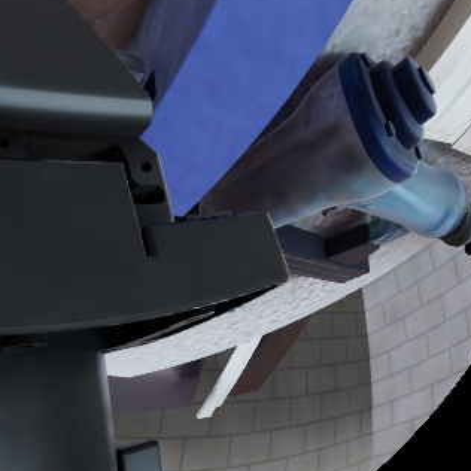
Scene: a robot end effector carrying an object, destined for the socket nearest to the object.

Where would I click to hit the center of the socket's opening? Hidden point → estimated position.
(141, 104)
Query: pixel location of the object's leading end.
(132, 84)
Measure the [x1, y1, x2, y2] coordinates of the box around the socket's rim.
[129, 67, 156, 139]
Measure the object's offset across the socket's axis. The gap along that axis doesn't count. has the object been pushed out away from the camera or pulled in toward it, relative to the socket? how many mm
pushed out away from the camera, 3.5 mm
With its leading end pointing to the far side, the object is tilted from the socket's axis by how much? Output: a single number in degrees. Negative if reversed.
6.1
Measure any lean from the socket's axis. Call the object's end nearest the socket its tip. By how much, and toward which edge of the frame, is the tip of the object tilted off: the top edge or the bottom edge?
3.8° toward the bottom edge
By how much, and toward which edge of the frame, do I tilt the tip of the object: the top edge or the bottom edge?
3.8° toward the top edge
